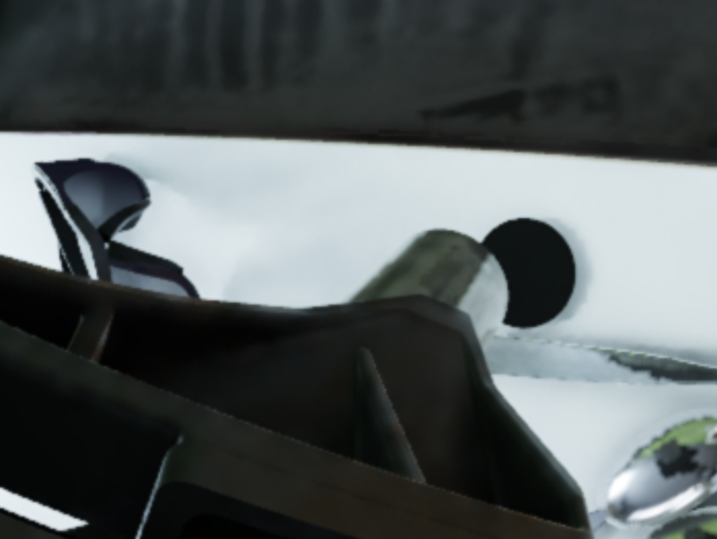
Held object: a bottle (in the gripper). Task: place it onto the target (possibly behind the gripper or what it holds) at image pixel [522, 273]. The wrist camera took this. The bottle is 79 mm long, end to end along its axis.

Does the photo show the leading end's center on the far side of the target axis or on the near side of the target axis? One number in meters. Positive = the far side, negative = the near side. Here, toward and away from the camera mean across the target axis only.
0.0031
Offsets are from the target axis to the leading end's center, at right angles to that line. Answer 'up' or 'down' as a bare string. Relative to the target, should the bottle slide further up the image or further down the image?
up
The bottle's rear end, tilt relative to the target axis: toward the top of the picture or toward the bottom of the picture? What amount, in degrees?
20° down
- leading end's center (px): [445, 290]
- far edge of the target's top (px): [472, 275]
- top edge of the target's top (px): [519, 217]
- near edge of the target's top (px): [575, 270]
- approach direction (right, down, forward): [0.34, 0.00, 0.94]
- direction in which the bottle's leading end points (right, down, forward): [0.18, -0.34, 0.92]
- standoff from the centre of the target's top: 0.0437 m
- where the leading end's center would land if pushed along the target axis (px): [513, 286]
